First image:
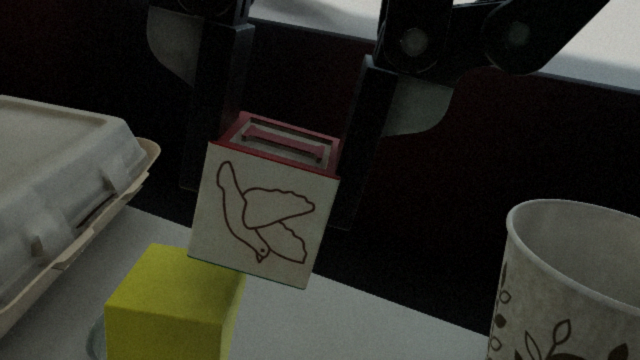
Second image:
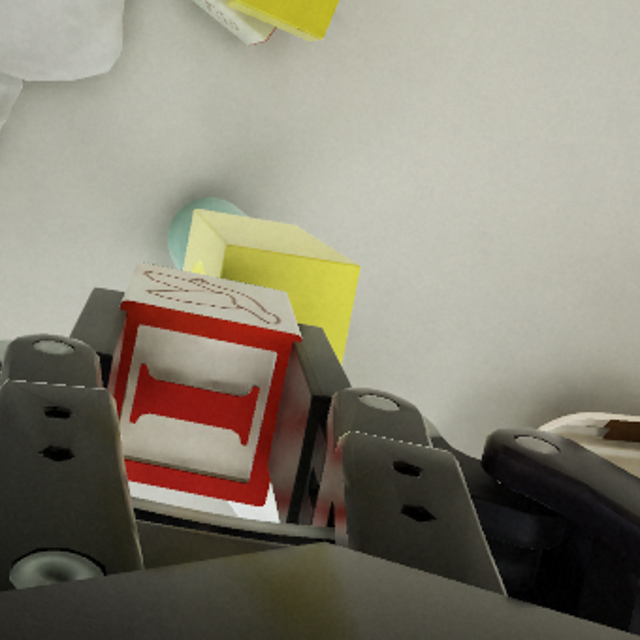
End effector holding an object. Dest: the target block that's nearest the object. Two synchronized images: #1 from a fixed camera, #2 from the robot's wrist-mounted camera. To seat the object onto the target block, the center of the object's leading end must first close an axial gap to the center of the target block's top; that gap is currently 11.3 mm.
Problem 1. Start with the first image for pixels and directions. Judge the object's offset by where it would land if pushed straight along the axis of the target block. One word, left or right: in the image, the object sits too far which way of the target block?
right
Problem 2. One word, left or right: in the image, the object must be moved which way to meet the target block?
left
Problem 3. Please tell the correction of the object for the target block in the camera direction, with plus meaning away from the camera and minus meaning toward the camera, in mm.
-1 mm
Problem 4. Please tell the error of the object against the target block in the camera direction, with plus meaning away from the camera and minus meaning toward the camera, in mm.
+1 mm
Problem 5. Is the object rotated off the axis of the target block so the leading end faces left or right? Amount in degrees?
8 degrees left
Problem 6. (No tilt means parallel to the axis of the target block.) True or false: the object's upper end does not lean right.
false
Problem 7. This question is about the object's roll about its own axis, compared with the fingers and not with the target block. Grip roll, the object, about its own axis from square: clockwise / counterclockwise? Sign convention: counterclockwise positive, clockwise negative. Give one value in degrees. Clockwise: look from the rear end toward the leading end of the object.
-1
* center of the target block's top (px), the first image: (182, 278)
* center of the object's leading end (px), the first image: (258, 243)
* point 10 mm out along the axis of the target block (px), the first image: (183, 247)
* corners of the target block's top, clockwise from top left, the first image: (150, 241), (248, 257), (222, 324), (101, 305)
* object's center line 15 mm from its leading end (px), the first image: (271, 194)
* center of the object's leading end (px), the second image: (197, 349)
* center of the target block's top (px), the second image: (282, 323)
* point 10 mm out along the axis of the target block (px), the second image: (293, 336)
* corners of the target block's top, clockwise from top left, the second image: (226, 243), (363, 265), (336, 400), (200, 381)
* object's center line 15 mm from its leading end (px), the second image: (195, 375)
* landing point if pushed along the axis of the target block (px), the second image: (190, 334)
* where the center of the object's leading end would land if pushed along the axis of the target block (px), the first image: (255, 278)
